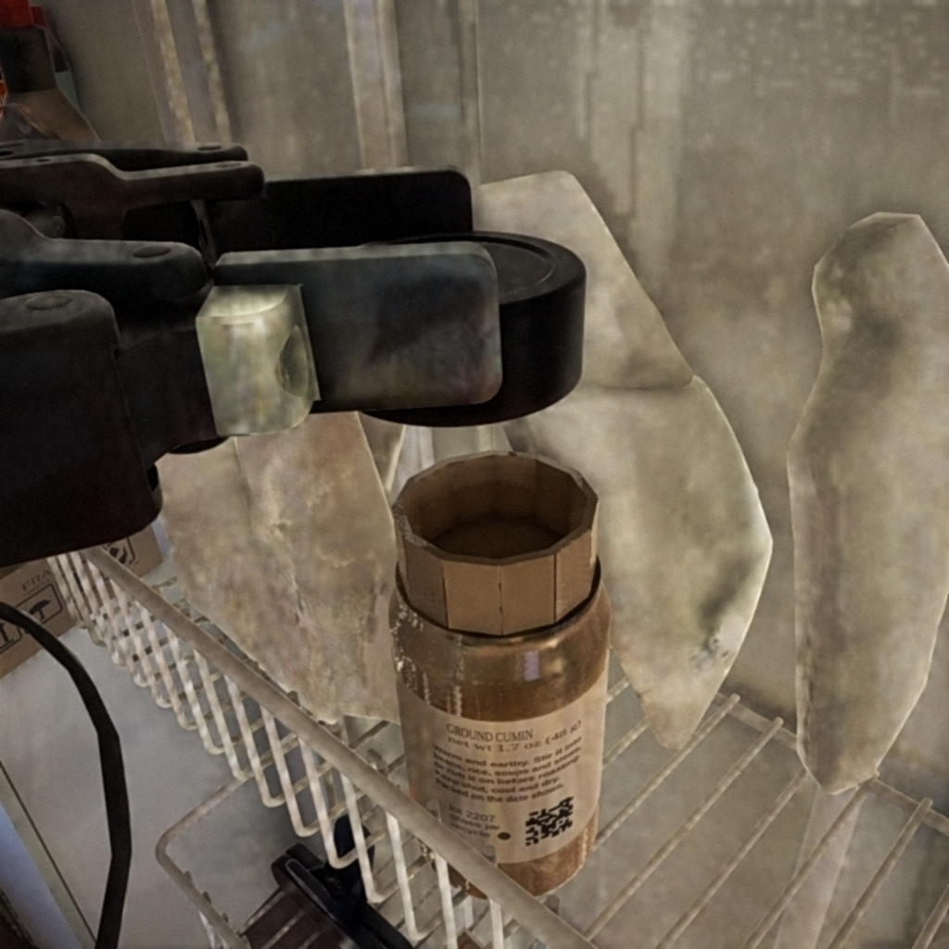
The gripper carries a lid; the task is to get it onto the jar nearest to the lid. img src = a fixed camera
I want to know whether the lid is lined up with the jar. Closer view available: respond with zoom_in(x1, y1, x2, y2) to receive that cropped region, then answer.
zoom_in(230, 210, 730, 710)
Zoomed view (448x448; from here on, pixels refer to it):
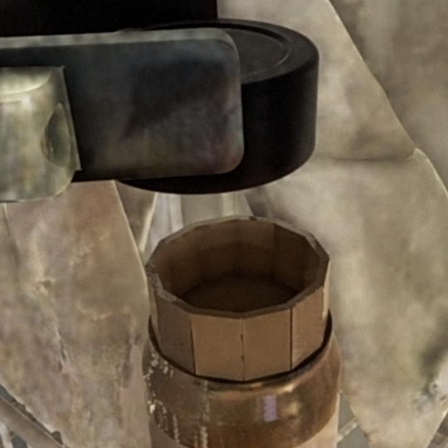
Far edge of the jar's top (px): (234, 213)
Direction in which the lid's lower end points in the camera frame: [0.03, 0.86, 0.52]
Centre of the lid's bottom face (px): (201, 142)
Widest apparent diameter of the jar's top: 182 px
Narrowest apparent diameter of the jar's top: 103 px
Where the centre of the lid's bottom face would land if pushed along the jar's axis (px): (208, 254)
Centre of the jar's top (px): (237, 260)
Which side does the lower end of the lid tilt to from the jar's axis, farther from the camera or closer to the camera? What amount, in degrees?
Closer, 1.3 deg
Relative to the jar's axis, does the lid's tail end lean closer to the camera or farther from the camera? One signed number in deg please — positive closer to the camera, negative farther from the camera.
-1.3
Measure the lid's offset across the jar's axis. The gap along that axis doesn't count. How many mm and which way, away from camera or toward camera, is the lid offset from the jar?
3.0 mm away from the camera.
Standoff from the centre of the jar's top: 26.4 mm
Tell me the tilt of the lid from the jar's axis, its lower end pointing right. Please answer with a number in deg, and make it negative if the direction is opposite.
-0.4
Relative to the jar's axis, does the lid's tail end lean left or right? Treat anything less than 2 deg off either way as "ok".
ok
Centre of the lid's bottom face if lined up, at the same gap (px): (233, 147)
